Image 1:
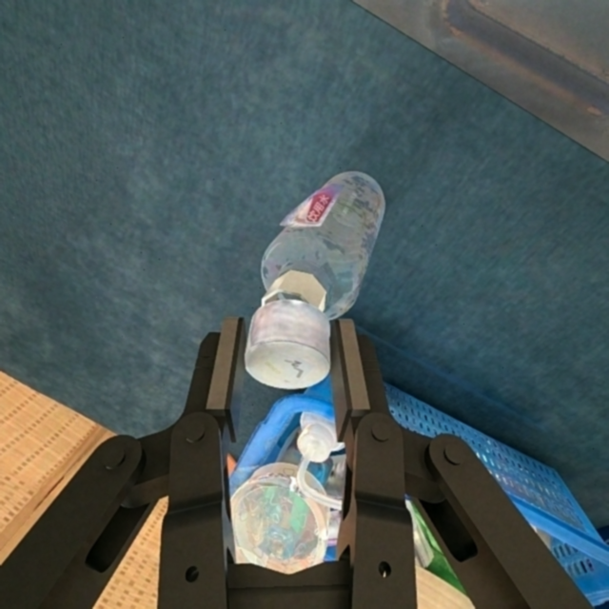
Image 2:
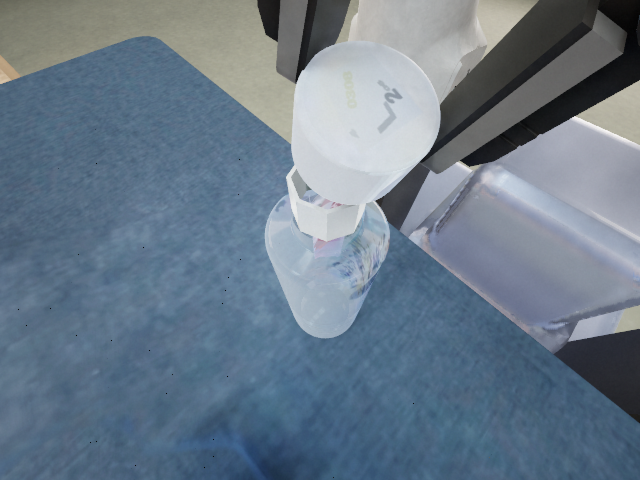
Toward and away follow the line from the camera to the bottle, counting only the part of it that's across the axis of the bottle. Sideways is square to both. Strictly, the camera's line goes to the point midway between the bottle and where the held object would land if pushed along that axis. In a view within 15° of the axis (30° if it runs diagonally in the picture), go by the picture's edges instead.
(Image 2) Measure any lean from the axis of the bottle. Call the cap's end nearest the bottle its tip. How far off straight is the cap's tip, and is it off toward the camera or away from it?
16°, away from the camera

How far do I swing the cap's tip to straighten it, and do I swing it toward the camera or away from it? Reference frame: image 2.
16°, toward the camera

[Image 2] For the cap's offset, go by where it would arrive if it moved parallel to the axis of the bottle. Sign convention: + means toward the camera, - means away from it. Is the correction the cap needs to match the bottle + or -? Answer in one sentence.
The correction is +.

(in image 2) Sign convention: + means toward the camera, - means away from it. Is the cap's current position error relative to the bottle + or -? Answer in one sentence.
The error is -.

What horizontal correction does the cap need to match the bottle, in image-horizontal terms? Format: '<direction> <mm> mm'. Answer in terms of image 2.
left 5.4 mm

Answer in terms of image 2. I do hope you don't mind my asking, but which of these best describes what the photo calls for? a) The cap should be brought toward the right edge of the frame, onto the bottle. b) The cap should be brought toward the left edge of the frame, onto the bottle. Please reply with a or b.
b

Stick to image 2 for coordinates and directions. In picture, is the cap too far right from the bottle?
Yes

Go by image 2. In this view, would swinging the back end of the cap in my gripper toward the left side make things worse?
No

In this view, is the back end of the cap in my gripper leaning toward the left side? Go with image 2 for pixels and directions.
No

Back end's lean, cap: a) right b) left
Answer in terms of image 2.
a
